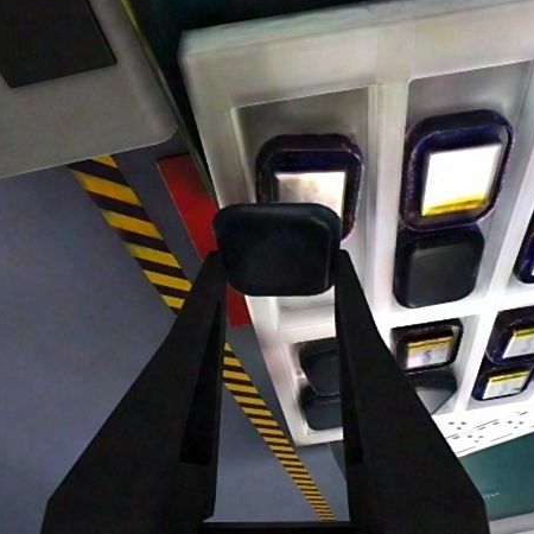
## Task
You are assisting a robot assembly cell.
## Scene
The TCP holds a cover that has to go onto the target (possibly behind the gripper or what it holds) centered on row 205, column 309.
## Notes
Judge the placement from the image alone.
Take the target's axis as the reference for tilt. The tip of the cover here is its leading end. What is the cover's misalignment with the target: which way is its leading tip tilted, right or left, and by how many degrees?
Right, 7 degrees
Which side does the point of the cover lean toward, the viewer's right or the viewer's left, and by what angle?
The viewer's right, 7°
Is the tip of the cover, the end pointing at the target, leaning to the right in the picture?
Yes
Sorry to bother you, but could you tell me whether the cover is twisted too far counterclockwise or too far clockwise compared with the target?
Counterclockwise
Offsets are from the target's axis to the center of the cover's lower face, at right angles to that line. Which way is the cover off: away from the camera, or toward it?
toward
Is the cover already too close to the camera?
Yes
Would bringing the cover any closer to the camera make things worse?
Yes
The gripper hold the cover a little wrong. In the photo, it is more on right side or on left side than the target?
Left side
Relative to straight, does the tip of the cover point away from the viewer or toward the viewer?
toward
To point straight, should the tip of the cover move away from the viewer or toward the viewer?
away
